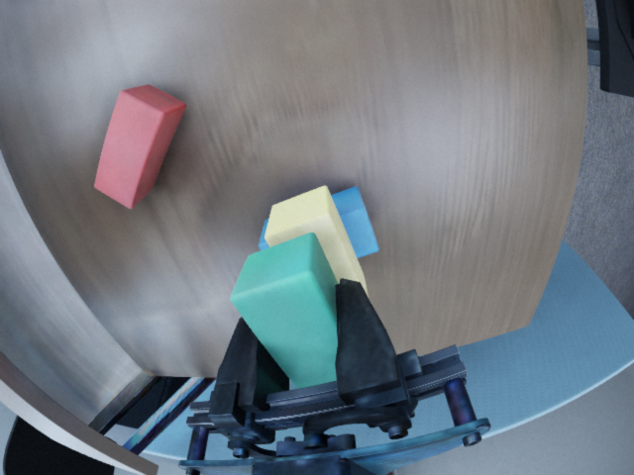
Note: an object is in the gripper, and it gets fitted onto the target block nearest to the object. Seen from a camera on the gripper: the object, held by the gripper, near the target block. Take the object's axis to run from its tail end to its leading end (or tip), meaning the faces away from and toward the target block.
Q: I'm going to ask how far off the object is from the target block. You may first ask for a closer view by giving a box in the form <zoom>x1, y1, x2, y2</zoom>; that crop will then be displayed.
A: <zoom>180, 180, 450, 450</zoom>
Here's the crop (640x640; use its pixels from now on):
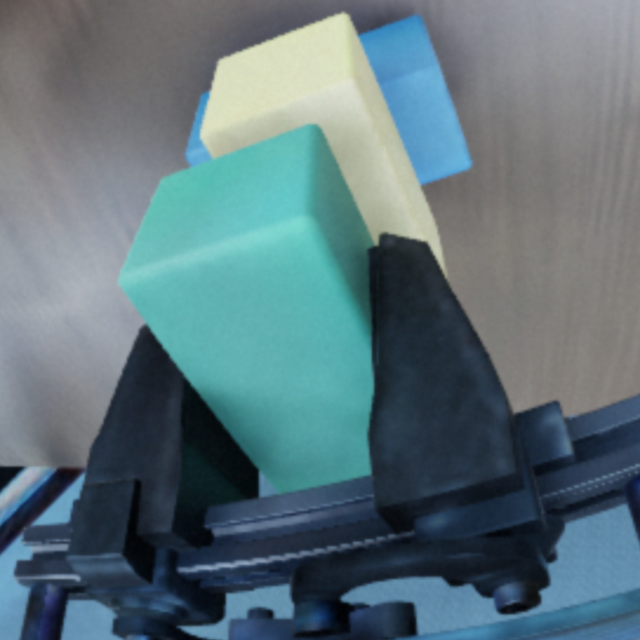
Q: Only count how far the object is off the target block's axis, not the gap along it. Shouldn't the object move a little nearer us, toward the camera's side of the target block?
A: Yes
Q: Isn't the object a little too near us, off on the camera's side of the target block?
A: No
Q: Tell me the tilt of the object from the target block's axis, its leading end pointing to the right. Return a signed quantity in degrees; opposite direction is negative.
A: 1.8
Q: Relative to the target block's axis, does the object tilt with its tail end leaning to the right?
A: no
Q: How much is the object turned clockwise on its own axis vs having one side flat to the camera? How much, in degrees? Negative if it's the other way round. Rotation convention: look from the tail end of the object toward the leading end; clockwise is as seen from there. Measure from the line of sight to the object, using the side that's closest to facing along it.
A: -26.2
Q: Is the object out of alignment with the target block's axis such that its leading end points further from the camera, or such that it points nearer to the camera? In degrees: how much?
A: further, 7.0°
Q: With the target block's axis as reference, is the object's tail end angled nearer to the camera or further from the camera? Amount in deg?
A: nearer, 7.0°
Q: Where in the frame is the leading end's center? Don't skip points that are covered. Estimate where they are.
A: [307, 282]
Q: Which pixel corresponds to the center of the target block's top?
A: [340, 235]
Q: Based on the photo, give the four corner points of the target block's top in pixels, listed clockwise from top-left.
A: [194, 135], [355, 76], [456, 313], [329, 349]
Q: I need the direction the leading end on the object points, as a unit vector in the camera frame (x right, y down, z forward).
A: [0.02, -0.44, 0.90]
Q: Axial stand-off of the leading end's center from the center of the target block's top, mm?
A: 7.8 mm
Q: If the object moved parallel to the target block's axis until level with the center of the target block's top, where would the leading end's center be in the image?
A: [307, 254]
